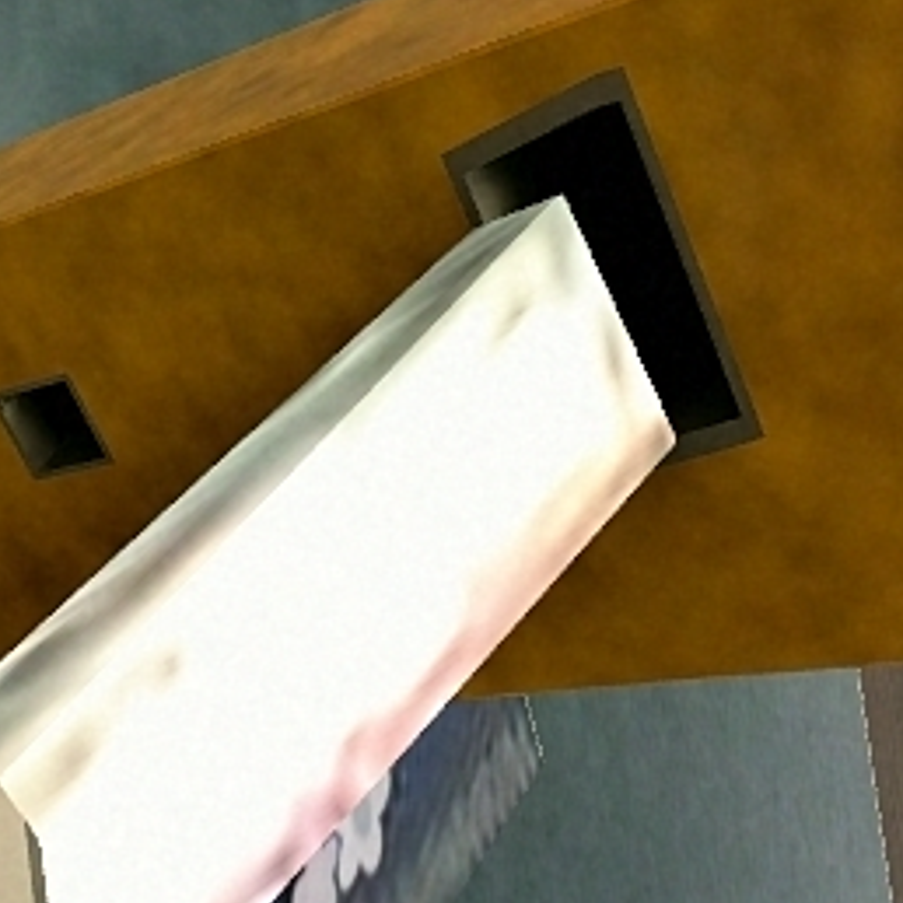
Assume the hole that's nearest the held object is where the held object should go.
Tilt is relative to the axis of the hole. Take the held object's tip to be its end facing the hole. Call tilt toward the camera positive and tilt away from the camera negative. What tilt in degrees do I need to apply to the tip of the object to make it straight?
-18°
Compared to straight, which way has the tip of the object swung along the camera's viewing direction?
Toward the camera
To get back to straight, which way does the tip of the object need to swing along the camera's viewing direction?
Away from the camera
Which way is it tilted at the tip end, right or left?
right
